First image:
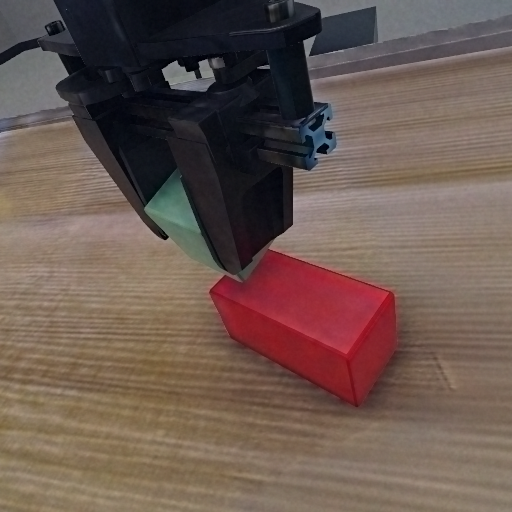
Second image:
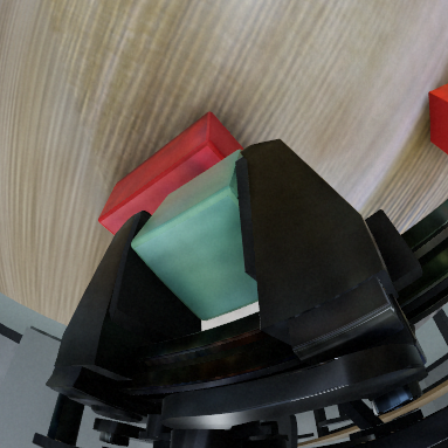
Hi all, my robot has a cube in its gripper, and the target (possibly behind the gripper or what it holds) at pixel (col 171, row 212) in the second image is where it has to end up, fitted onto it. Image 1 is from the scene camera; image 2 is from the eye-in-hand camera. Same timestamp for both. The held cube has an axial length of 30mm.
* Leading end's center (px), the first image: (238, 239)
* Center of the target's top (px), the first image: (293, 291)
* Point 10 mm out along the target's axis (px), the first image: (288, 271)
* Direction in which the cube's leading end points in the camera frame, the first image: [0.41, 0.54, 0.74]
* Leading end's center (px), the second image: (229, 208)
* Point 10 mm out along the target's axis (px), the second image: (168, 230)
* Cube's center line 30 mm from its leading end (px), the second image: (214, 267)
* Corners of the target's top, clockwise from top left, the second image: (95, 221), (208, 139), (260, 195), (146, 262)
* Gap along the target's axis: 13 mm
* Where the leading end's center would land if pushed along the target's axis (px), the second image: (228, 185)
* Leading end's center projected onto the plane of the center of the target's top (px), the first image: (248, 264)
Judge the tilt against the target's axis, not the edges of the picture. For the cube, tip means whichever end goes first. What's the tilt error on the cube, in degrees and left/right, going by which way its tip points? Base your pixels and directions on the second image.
10° right
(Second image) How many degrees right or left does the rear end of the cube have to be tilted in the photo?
10° right.
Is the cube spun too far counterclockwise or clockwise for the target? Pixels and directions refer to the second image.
Clockwise
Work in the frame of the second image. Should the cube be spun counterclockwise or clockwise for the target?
Counterclockwise
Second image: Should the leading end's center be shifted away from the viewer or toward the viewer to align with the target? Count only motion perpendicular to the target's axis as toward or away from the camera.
Away
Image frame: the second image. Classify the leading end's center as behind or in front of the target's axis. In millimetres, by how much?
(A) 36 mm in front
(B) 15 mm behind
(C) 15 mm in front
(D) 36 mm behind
C
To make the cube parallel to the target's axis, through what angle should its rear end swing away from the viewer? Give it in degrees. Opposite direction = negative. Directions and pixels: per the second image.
+11
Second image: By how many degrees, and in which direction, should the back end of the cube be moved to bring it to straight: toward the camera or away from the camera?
11°, away from the camera
